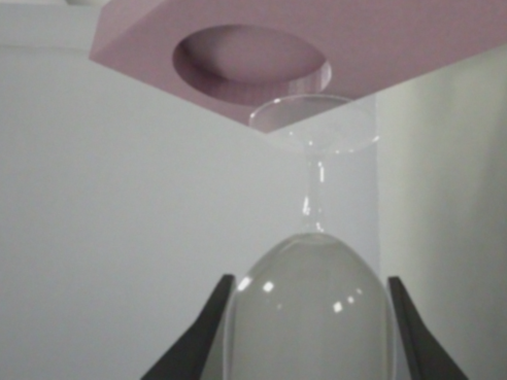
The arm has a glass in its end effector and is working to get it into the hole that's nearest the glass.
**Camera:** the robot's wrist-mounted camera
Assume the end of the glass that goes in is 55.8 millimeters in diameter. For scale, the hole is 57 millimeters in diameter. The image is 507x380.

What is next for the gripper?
Move the glass 26.0 mm left and 31.7 mm towards the camera. Then push it straight in.
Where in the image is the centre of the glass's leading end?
(316, 126)
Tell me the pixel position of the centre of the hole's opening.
(252, 71)
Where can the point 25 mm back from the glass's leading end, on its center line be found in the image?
(314, 182)
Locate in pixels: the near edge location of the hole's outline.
(249, 24)
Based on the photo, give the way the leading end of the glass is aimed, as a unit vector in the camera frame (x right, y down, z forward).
[0.01, -0.91, 0.42]
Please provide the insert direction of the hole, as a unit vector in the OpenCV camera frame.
[0.02, -0.91, 0.41]
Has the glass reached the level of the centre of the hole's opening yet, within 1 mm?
No
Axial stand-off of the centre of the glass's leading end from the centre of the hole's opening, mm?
5.7 mm
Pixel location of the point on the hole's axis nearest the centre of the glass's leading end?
(251, 85)
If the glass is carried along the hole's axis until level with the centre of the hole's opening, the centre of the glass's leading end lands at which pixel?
(316, 113)
